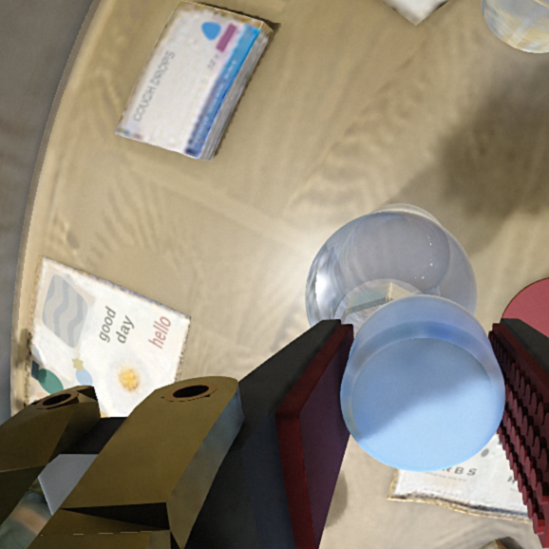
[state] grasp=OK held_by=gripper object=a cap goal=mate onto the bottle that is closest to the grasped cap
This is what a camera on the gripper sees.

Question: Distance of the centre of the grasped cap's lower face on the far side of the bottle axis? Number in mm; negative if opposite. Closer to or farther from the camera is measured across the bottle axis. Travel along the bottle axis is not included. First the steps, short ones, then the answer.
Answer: Leading end at x=421, y=362, bottle at x=382, y=352
Gap along the axis ≈ 4.3 mm
Pushed straight on, it lands at x=420, y=356
Its miss has a component of 2.4 px to the far side
Scale that way ≈ 4.05 px/mm
Offset = 2.4 / 4.05 = 0.6 mm
So: 0.6
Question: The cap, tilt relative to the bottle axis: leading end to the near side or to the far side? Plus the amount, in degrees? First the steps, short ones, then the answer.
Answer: Leading end at x=421, y=362
20 mm back along its center line: x=423, y=400
If it were straight, that would be at x=423, y=399
The difference has a component of 1.6 px to the far side
At about 4.88 px/mm, that's 1.6 / 4.88 = 0.3 mm
Its rear end leans asin(0.3 / 20) = 1° that way, so its leading end points to the near side
So: Near side, 1 degree
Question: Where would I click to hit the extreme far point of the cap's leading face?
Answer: x=417, y=424
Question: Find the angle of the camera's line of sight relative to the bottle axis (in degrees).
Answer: 19 degrees
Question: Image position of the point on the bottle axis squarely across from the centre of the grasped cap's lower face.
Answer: x=381, y=358
